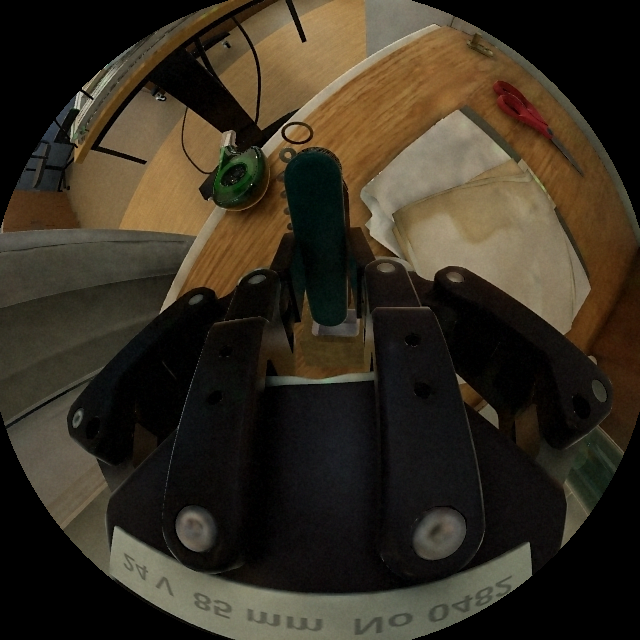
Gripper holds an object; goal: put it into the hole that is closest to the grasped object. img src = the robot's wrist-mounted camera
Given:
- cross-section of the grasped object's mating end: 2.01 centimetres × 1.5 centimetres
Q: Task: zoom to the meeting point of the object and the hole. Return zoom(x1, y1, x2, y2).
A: zoom(200, 170, 420, 390)
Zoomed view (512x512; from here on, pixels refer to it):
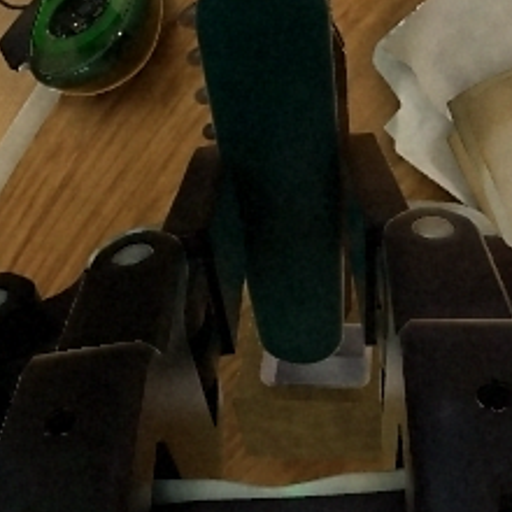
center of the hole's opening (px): (317, 353)
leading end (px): (304, 344)
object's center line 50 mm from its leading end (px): (282, 173)
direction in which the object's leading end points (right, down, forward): [0.11, 0.62, 0.77]
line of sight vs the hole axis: 43 deg
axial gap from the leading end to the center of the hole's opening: 4.1 mm
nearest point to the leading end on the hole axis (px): (316, 342)
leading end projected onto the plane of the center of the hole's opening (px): (305, 355)
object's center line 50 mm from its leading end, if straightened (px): (284, 163)
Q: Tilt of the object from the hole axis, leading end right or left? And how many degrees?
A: right, 1 deg
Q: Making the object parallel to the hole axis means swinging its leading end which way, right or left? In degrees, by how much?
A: left, 1 deg
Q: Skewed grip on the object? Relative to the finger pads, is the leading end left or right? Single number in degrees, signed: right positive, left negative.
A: 0
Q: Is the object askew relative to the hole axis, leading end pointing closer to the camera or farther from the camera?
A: farther
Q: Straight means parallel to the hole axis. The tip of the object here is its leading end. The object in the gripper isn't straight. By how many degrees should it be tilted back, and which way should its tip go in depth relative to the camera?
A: 4°, tip toward the camera
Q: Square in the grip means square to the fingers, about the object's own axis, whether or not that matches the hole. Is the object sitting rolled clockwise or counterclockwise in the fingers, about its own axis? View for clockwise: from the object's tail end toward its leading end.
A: clockwise
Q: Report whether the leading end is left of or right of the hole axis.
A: left
